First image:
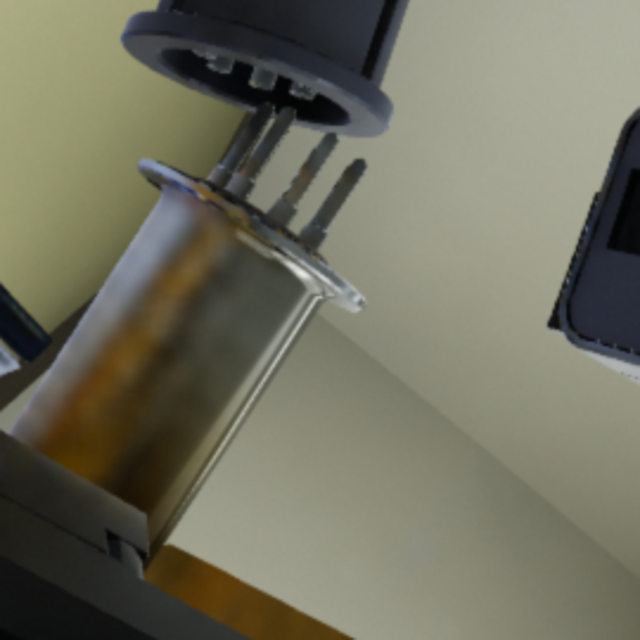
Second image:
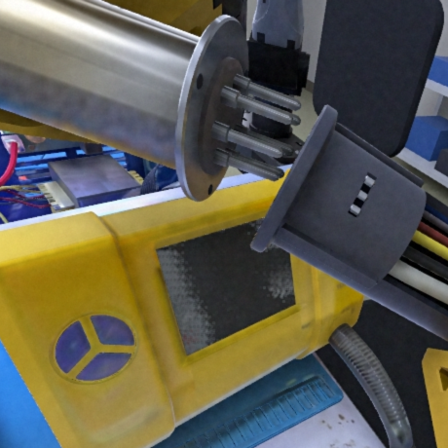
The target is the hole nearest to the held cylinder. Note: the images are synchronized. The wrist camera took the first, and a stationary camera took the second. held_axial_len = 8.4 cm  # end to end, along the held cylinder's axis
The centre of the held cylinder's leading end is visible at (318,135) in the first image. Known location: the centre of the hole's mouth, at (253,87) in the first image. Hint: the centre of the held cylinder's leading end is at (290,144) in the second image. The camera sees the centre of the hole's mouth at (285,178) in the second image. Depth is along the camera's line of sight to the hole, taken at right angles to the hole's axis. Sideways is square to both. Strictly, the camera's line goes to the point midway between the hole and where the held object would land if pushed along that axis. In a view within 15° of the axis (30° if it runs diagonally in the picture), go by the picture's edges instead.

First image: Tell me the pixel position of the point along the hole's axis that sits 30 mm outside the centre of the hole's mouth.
(160,352)
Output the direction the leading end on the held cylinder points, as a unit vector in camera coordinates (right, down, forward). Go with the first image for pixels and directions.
[0.55, -0.83, -0.08]
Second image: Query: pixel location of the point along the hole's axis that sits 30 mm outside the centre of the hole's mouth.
(135,86)
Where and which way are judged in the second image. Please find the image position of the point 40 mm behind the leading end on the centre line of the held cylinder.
(61,61)
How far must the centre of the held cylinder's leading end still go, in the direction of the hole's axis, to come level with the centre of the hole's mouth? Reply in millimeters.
2.0 mm
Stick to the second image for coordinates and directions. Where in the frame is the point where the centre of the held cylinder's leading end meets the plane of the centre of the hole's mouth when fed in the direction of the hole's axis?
(300,151)
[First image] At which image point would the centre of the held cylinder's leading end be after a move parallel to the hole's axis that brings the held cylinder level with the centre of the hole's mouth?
(324,117)
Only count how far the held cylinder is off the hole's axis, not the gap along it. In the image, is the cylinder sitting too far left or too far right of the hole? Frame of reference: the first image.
Right
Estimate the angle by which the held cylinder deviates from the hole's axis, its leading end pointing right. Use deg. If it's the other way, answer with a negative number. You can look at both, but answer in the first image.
14
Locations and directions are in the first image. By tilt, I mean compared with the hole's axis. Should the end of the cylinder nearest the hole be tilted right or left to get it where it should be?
left
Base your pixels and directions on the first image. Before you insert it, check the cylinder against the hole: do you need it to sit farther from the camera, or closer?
Closer
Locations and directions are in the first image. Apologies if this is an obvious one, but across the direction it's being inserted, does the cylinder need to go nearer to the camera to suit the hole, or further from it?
nearer
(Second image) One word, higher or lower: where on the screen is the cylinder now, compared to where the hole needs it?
higher
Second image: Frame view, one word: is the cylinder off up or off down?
up
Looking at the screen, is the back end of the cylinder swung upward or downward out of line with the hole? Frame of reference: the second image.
downward
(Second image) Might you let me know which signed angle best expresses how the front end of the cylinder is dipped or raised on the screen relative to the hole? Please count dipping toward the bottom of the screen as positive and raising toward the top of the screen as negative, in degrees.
-12°
